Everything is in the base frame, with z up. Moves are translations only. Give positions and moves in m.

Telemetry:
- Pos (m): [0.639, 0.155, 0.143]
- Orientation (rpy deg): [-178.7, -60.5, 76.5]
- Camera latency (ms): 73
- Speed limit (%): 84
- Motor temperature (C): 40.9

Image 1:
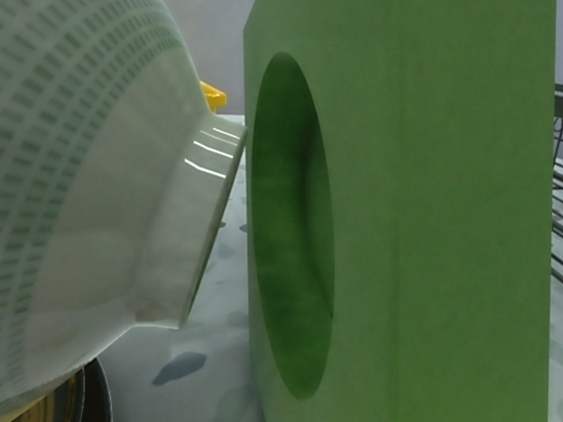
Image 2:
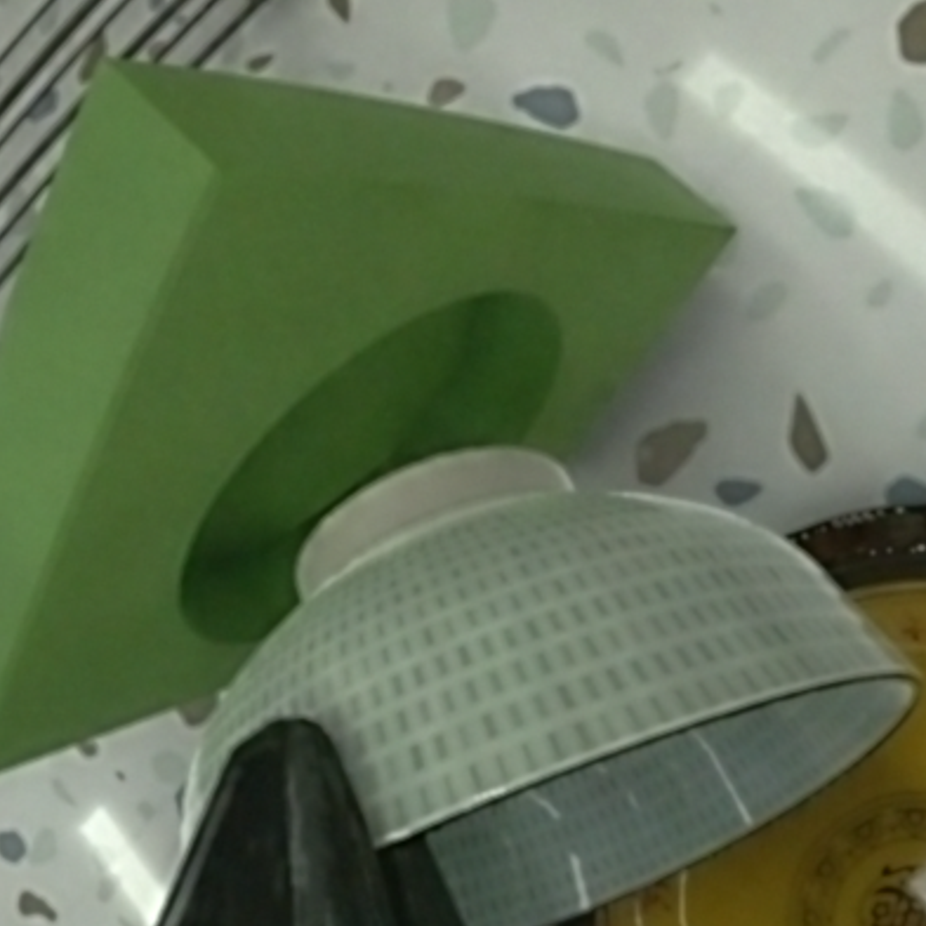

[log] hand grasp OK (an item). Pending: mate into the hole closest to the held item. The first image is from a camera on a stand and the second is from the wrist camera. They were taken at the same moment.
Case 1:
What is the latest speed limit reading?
84%
